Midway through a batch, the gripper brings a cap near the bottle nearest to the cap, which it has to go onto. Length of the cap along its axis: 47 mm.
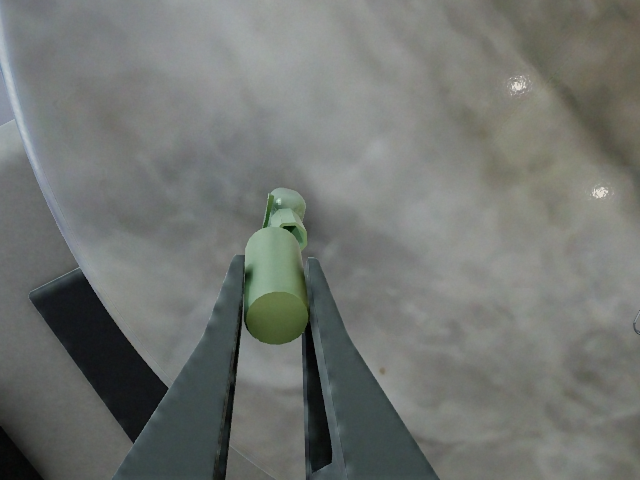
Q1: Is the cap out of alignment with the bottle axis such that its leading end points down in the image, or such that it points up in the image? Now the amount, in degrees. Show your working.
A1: Leading end at [272, 251]
30 mm back along its center line: [275, 289]
If it were straight, that would be at [275, 275]
The difference has a component of 14.8 px down in the image
At about 3.07 px/mm, that's 14.8 / 3.07 = 4.8 mm
Its tail end leans asin(4.8 / 30) = 9° that way, so its leading end points up in the image
Answer: Up, 9°

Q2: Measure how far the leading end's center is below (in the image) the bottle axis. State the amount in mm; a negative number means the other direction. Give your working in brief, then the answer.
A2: Leading end at [272, 251], bottle at [290, 239]
Gap along the axis ≈ 27.2 mm
Pushed straight on, it lands at [271, 236]
Its miss has a component of 3.0 px up in the image
Scale that way ≈ 2.22 px/mm
Offset = 3.0 / 2.22 = 1.4 mm
Answer: -1.4
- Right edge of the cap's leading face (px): [300, 251]
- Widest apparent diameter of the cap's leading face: 55 px
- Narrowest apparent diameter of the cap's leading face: 50 px
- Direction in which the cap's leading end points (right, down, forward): [-0.13, -0.37, 0.92]
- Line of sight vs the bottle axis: 13°
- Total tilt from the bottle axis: 9°
